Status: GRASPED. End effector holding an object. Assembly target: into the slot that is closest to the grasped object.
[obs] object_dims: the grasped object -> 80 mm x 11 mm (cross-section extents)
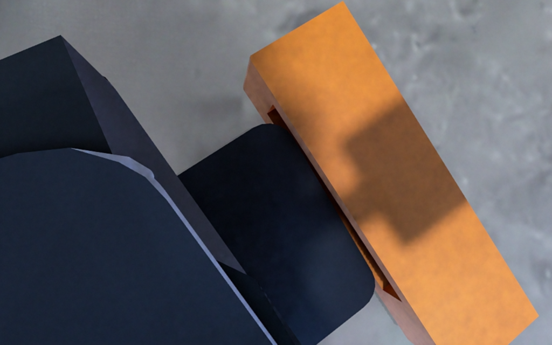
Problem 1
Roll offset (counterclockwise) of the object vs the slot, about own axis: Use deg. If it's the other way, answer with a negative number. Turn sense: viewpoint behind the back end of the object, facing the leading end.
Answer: -9
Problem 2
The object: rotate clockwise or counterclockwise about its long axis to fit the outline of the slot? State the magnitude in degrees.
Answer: 9 degrees counterclockwise
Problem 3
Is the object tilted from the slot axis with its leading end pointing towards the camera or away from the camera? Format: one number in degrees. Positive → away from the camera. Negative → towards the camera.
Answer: -1
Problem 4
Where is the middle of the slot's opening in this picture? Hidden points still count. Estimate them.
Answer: (332, 204)
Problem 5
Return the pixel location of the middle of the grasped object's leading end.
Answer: (328, 205)
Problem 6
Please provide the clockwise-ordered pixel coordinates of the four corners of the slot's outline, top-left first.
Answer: (272, 104), (402, 302), (382, 289), (266, 113)
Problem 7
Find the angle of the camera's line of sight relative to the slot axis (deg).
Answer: 75
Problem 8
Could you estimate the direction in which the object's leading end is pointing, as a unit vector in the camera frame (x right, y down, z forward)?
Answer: [0.82, -0.55, 0.16]
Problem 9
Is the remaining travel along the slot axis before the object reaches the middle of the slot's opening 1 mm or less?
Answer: Yes
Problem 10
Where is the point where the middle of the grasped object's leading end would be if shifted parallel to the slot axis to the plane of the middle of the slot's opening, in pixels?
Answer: (329, 204)
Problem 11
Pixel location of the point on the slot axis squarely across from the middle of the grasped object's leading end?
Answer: (331, 205)
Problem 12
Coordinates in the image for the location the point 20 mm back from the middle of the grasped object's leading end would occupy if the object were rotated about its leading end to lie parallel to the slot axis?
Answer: (285, 236)
